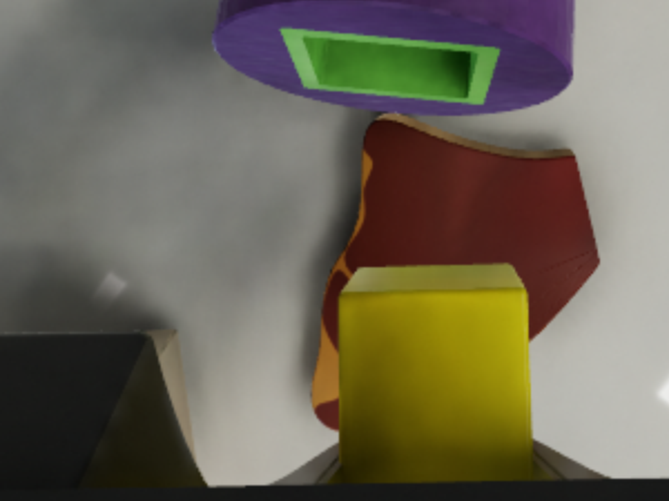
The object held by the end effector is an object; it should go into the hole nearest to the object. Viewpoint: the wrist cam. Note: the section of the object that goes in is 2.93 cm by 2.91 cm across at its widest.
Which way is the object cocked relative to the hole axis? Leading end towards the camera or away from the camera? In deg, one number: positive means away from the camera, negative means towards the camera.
-12

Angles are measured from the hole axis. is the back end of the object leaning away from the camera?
yes

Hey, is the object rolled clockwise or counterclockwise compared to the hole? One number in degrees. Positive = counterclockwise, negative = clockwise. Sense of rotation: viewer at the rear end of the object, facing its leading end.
2

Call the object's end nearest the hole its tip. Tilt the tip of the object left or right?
Right
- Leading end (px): (433, 276)
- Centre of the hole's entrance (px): (391, 70)
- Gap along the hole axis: 36.1 mm
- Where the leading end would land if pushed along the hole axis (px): (450, 72)
